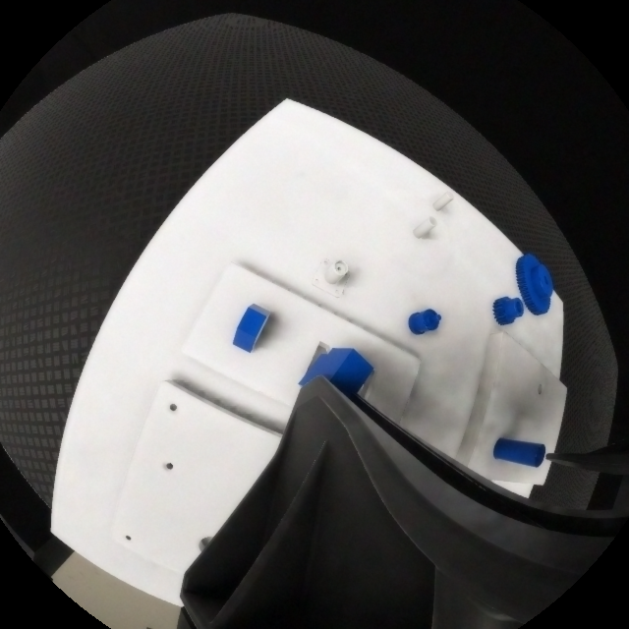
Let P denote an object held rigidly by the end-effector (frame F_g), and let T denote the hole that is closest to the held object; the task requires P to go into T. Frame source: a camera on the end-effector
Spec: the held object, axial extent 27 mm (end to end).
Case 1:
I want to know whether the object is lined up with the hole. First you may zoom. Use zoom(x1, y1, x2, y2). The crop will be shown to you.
zoom(250, 300, 380, 430)
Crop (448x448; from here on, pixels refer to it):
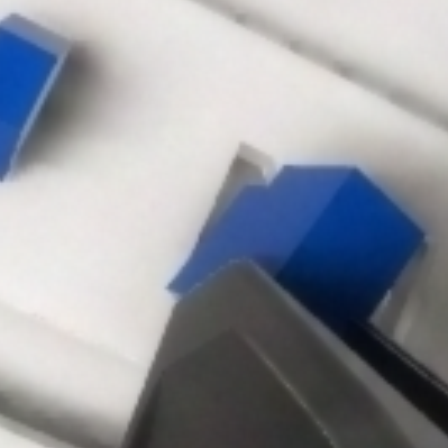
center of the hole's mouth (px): [247, 217]
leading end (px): [229, 255]
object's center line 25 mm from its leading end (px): [327, 280]
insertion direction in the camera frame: [-0.24, 0.20, 0.95]
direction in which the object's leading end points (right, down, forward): [-0.39, 0.11, 0.91]
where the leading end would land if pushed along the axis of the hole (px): [212, 254]
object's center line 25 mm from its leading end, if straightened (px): [292, 261]
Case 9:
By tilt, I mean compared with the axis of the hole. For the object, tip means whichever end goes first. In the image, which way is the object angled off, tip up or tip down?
Tip up
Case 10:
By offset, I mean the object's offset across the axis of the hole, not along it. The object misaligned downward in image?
Yes
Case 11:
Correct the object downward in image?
No
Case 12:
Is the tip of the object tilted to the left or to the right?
The tip is tilted to the left.
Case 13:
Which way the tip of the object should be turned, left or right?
It should be turned to the right.
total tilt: 10 deg
